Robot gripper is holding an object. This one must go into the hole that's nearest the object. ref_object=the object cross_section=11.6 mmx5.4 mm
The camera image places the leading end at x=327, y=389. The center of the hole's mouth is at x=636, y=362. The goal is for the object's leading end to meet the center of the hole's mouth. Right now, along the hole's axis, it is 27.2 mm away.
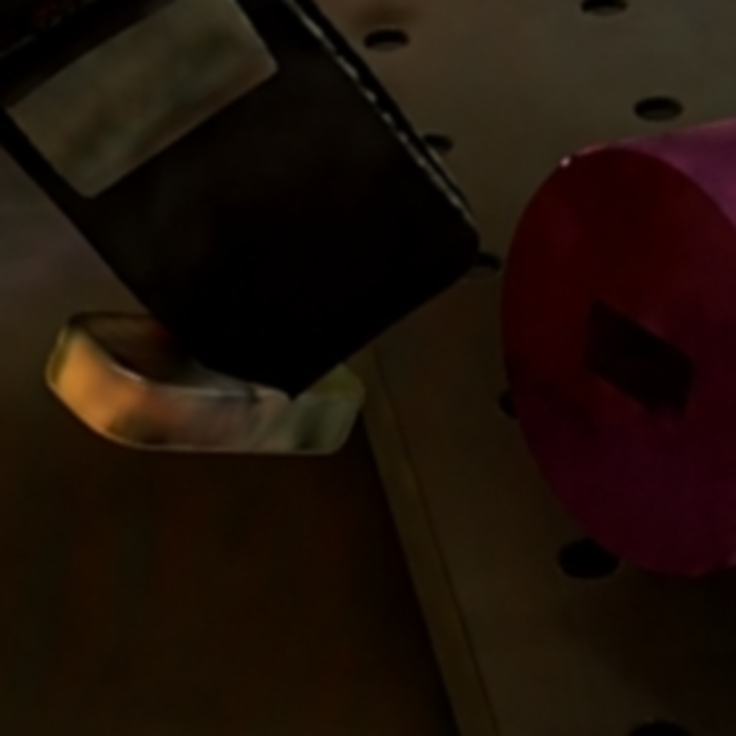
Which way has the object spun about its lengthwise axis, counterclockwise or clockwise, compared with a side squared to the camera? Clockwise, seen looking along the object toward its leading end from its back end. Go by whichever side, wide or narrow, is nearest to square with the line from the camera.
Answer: Clockwise
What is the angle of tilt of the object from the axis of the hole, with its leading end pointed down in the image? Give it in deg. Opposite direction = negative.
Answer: +10.8
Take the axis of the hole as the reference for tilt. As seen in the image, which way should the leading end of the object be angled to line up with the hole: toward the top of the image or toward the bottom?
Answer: top
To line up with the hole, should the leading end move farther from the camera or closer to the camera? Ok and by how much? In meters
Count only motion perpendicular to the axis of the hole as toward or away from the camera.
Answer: 0.0039 m closer
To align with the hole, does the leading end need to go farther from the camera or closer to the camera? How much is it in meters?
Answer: 0.0039 m closer
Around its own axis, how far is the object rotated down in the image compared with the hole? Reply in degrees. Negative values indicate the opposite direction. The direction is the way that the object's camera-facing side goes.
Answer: +7.3
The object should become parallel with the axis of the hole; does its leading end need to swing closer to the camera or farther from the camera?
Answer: Closer
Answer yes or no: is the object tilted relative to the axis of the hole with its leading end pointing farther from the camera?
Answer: Yes
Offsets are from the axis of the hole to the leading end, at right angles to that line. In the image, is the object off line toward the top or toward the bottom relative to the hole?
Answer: Toward the top
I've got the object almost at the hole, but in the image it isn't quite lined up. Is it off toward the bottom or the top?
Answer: top
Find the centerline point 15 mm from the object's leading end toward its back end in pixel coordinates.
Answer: x=186, y=382
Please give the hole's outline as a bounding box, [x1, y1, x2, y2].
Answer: [581, 294, 695, 431]
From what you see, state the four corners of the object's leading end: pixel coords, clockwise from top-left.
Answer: x=303, y=326, x=380, y=393, x=351, y=452, x=276, y=384
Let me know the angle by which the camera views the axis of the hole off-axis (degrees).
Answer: 50.9
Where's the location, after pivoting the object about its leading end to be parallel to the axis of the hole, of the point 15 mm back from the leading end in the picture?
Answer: x=165, y=426
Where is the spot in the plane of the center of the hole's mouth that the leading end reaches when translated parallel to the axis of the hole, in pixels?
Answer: x=597, y=327
